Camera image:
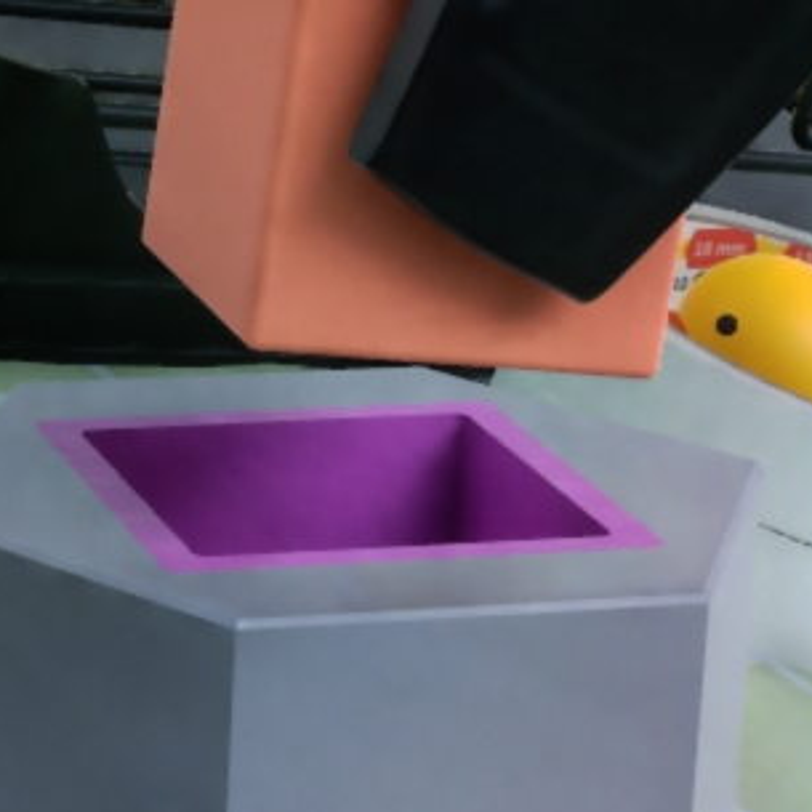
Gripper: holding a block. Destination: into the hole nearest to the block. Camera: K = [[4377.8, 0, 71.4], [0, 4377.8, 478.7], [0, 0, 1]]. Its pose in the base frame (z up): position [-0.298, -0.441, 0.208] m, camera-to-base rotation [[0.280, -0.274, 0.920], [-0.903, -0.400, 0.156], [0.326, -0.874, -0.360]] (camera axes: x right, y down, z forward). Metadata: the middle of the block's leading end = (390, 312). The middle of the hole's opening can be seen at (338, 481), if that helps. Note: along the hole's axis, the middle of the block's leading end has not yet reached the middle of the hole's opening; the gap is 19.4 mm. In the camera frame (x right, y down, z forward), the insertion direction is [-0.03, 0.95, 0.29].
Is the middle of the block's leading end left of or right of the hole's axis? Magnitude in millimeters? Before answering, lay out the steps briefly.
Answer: Leading end at (390, 312), hole at (338, 481)
Gap along the axis ≈ 19.4 mm
Pushed straight in, it lands at (377, 533)
Its miss has a component of 42.5 px right
Scale that way ≈ 11.57 px/mm
Offset = 42.5 / 11.57 = 3.7 mm
So: 3.7 mm right

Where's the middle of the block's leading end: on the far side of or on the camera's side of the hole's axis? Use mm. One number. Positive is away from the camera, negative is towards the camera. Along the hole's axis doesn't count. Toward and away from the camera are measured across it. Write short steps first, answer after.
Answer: Leading end at (390, 312), hole at (338, 481)
Gap along the axis ≈ 19.4 mm
Pushed straight in, it lands at (377, 533)
Its miss has a component of 50.3 px towards the camera
Scale that way ≈ 3.44 px/mm
Offset = 50.3 / 3.44 = 14.6 mm
So: -14.6

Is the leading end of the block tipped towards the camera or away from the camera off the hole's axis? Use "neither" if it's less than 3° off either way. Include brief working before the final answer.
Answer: If it were straight, the block would be seen about 75° from end-on
It's seen about 77° from end-on
Its rear end leans 77 - 75 = 2° away from the camera, so its leading end points towards the camera
So: neither

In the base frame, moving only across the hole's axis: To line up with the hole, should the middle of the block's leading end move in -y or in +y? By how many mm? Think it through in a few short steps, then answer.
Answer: Move right ≈ -3.7 mm, along [0.20, -0.93, 0.30]
Move away from the camera ≈ 14.6 mm, along [0.98, 0.19, -0.06]
y: -3.7 × -0.93 + 14.6 × 0.19 = 6.2 mm
So: 6.2 mm +y

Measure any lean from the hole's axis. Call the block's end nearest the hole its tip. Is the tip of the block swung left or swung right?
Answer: It's swung left.

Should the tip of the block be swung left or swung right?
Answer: It should be swung right.

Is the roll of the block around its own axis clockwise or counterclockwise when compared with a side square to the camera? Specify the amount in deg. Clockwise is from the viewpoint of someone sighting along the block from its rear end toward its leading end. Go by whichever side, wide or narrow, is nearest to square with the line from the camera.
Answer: 20° counterclockwise

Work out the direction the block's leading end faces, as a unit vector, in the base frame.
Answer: [-0.05, -0.22, -0.97]

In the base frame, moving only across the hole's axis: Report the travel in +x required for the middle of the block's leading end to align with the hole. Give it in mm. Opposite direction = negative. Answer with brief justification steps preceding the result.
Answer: Move right ≈ -3.7 mm, along [0.20, -0.93, 0.30]
Move away from the camera ≈ 14.6 mm, along [0.98, 0.19, -0.06]
x: -3.7 × 0.2 + 14.6 × 0.98 = 13.6 mm
So: 13.6

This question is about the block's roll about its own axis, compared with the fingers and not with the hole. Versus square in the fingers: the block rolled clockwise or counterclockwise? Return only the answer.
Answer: clockwise

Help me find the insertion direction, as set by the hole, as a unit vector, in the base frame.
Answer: [0.00, -0.31, -0.95]

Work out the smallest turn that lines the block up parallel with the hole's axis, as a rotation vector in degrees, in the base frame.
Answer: [-5, -3, 1]

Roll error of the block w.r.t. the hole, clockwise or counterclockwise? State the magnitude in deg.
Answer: 2° clockwise

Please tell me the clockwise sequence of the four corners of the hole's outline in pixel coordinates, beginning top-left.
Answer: (77, 429), (464, 412), (616, 535), (196, 557)

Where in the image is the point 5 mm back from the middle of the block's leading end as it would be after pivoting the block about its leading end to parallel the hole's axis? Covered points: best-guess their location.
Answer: (393, 254)
